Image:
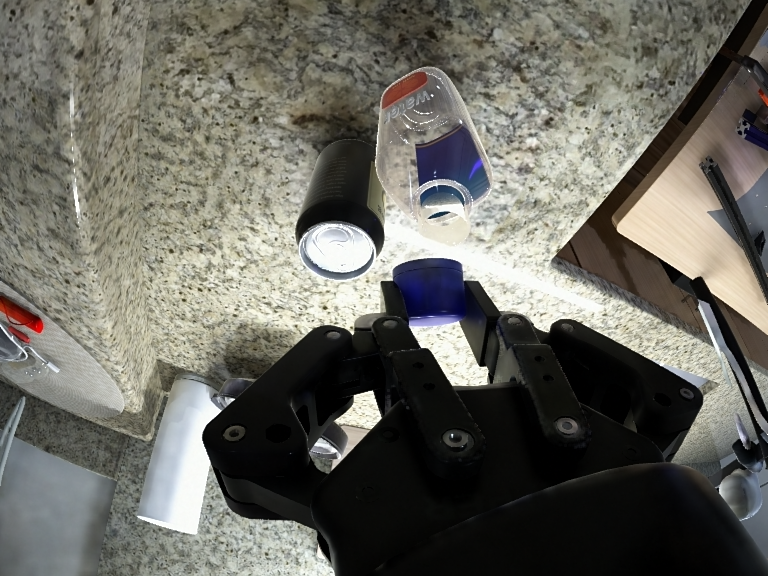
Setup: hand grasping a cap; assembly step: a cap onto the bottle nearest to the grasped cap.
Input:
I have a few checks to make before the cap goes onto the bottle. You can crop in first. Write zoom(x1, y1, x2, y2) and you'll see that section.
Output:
zoom(310, 160, 500, 350)
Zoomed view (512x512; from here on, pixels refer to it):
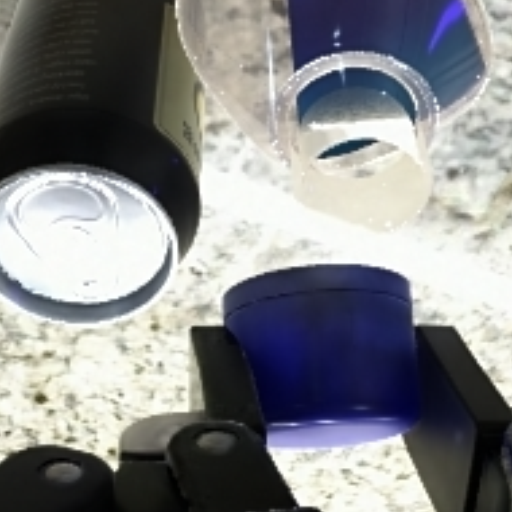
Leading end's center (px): (316, 293)
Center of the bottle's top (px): (363, 186)
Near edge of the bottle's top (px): (357, 129)
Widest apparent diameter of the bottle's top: 142 px
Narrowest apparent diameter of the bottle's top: 109 px
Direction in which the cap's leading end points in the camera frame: [-0.05, -0.97, 0.25]
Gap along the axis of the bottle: 0.0256 m
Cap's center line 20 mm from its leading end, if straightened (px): (323, 387)
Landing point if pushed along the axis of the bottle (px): (307, 193)
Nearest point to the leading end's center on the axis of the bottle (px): (377, 286)

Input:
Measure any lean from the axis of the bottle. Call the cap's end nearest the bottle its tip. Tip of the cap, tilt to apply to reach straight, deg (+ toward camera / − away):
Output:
-28.7°

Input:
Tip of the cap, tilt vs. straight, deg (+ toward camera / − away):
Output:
28.7°
